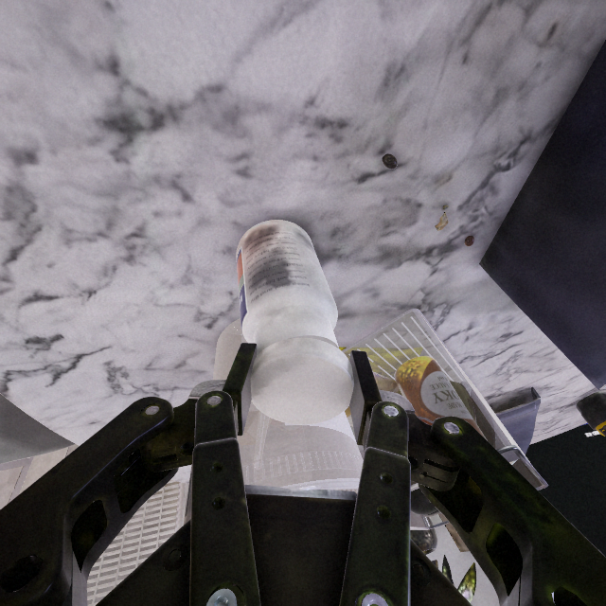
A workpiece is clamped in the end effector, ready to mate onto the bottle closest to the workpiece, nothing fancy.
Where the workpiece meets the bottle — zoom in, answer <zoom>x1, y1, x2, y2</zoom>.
<zoom>190, 280, 360, 450</zoom>
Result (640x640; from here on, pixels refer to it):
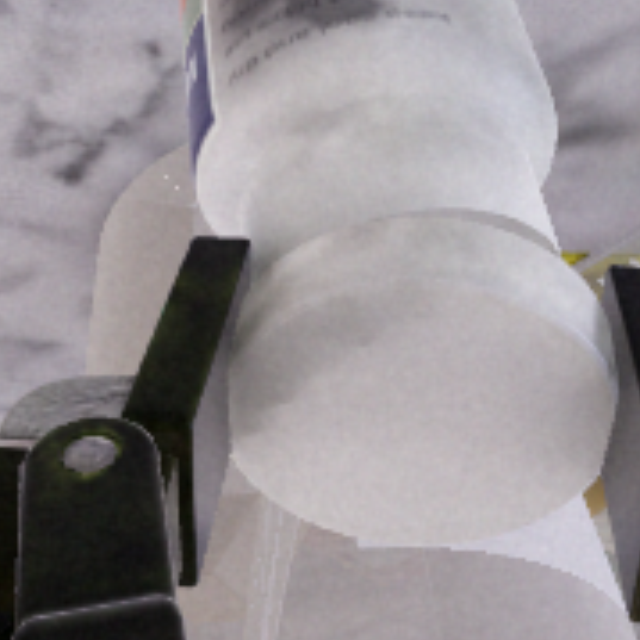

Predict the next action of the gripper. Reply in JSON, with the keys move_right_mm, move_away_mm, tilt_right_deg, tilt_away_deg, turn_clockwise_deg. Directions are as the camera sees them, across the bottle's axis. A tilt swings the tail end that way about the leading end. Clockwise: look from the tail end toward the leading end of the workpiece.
{"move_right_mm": 0.0, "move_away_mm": 0.6, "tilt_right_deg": 10, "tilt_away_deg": 11, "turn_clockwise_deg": 0}
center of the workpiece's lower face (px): (421, 359)
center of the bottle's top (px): (411, 313)
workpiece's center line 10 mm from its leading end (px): (419, 424)
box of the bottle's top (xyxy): [249, 208, 565, 401]
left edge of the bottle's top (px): (252, 348)
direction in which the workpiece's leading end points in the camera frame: [0.02, -0.57, 0.82]
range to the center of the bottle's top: 15.4 cm
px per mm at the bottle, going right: 7.8
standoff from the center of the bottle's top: 7 mm
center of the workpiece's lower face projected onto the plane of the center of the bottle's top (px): (411, 310)
